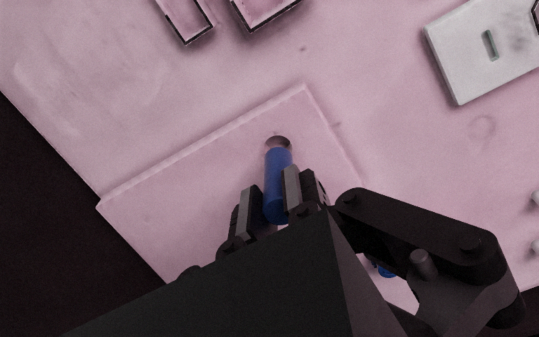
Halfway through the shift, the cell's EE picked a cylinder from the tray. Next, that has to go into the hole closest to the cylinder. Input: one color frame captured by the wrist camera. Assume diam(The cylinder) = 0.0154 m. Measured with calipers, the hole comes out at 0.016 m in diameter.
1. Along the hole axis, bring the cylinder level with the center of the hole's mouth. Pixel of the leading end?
(278, 145)
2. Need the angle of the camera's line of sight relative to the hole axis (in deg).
26 degrees
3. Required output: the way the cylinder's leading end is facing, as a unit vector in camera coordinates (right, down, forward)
[0.00, -0.49, 0.87]
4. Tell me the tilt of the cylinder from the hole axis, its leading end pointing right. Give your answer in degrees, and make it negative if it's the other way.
-1
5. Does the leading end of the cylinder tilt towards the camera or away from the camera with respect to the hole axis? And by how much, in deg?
Towards, 1 degree
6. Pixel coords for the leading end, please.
(278, 159)
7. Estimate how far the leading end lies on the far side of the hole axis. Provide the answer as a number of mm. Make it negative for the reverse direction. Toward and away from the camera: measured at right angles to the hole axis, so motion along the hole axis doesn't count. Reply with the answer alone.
-1.8
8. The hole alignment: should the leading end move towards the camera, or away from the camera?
Away
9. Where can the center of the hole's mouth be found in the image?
(277, 148)
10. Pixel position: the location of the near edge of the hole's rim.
(278, 135)
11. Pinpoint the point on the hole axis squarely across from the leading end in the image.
(277, 162)
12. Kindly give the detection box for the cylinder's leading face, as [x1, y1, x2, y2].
[264, 146, 292, 171]
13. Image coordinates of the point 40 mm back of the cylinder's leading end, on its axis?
(279, 200)
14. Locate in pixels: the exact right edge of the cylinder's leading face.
(292, 159)
